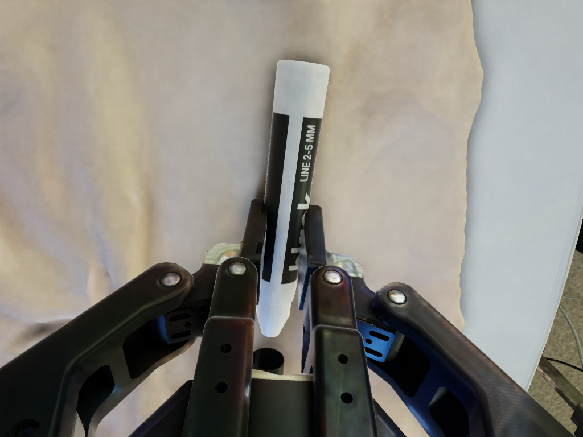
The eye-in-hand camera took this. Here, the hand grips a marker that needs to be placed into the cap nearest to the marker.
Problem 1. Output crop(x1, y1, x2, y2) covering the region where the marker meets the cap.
crop(170, 217, 390, 437)
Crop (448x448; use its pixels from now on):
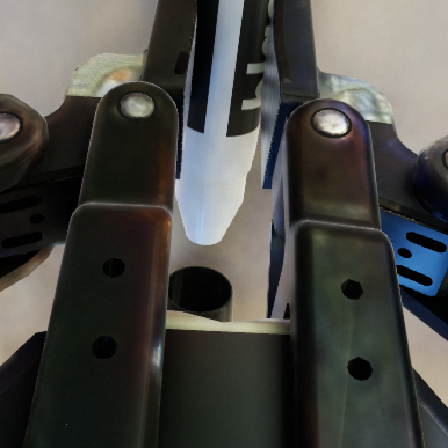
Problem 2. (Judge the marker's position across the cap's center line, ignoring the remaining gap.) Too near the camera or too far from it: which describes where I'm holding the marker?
Too near the camera.
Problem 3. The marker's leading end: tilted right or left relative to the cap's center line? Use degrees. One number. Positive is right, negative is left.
0
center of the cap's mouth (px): x=198, y=288
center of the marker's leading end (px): x=204, y=233
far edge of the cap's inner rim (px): x=201, y=267
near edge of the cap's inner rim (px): x=196, y=312
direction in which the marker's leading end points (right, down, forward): [-0.12, 0.94, 0.33]
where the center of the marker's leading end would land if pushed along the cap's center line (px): x=197, y=293
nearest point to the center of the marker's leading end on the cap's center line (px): x=205, y=229
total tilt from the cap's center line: 1°
